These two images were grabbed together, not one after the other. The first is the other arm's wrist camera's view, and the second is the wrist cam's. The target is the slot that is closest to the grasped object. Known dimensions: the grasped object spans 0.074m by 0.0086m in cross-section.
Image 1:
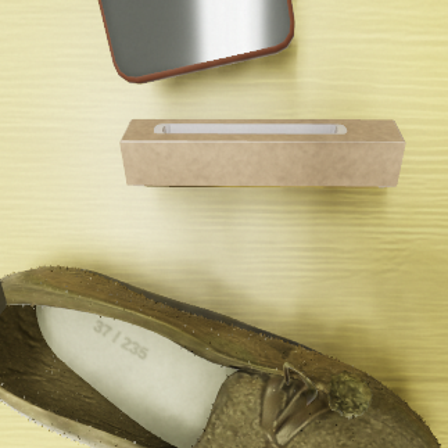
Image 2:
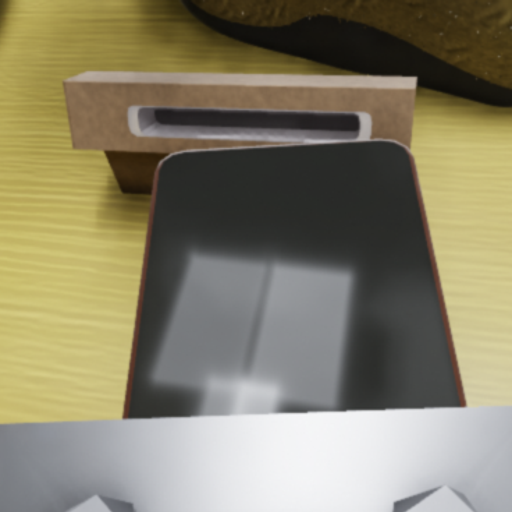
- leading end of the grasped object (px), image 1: (207, 68)
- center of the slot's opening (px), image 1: (249, 128)
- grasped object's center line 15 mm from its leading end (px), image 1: (199, 28)
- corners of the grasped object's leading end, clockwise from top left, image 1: (126, 85), (288, 48), (288, 52), (132, 87)
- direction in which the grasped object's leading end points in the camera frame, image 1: [0.19, 0.95, 0.25]
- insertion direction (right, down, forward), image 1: [0.01, 0.76, 0.65]
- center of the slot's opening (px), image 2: (245, 124)
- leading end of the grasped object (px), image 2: (282, 152)
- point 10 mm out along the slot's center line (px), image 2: (237, 132)
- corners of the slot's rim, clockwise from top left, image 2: (136, 107), (360, 113), (359, 143), (139, 135)
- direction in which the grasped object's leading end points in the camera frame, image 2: [0.00, -0.80, 0.59]
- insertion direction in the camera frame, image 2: [0.22, -0.47, 0.86]
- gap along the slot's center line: 23.8 mm
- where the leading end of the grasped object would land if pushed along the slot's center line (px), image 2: (296, 132)
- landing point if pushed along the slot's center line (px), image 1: (210, 126)
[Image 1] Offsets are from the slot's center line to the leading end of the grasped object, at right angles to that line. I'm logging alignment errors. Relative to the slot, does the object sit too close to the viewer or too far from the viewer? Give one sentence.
It sits too far from the viewer.
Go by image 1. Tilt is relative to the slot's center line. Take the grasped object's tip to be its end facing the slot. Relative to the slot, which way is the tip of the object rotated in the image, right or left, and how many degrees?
Right, 10 degrees
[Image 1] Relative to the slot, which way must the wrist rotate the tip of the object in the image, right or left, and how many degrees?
Left, 10 degrees
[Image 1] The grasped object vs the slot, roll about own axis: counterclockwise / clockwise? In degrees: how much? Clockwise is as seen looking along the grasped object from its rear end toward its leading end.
0°
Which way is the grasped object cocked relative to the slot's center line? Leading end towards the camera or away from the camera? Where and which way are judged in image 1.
towards
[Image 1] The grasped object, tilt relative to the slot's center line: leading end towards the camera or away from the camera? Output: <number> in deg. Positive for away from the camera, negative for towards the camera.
-26
